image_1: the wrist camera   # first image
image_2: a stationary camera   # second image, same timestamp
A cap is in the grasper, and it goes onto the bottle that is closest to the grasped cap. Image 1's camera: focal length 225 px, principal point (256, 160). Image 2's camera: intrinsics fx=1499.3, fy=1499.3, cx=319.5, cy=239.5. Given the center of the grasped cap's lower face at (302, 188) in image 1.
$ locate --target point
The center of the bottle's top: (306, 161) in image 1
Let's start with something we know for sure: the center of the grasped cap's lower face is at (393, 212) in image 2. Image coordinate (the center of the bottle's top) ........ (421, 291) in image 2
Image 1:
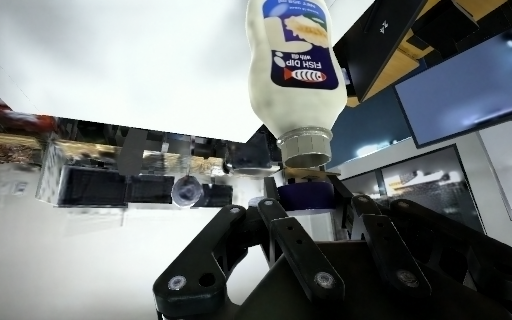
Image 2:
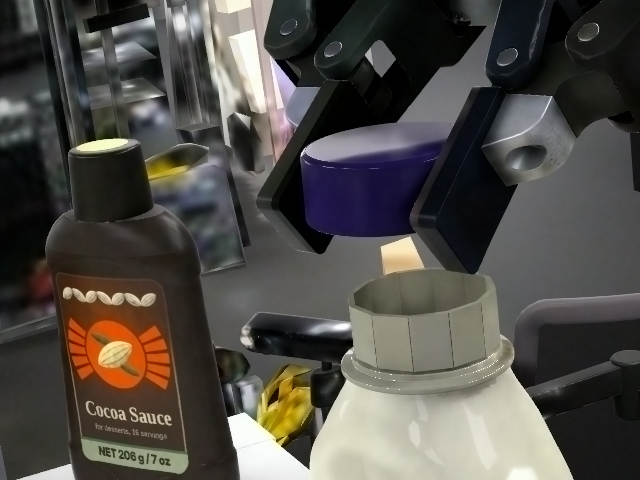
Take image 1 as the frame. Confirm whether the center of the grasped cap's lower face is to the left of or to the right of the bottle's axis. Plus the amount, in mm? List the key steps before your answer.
Leading end at (302, 188), bottle at (306, 161)
Gap along the axis ≈ 19.1 mm
Pushed straight on, it lands at (299, 162)
Its miss has a component of 7.3 px left
Scale that way ≈ 1.41 px/mm
Offset = 7.3 / 1.41 = 5.2 mm
=> left, 5.2 mm

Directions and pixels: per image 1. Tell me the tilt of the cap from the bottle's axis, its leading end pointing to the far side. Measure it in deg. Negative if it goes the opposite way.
0

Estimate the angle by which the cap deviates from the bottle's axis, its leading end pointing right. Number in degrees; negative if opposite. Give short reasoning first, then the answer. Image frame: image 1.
Leading end at (302, 188)
10 mm back along its center line: (303, 202)
If it were straight, that would be at (303, 202)
The difference has a component of 0.0 px left
At about 1.49 px/mm, that's 0.0 / 1.49 = 0.0 mm
Its tail end leans asin(0.0 / 10) = 0° that way
=> 0
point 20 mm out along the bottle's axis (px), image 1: (310, 188)
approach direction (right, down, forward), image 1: [-0.04, -0.94, 0.34]
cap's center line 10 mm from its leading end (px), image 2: (388, 170)
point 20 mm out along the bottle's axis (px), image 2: (412, 209)
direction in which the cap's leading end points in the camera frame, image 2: [0.12, 0.95, 0.29]
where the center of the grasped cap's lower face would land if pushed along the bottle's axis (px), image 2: (402, 289)
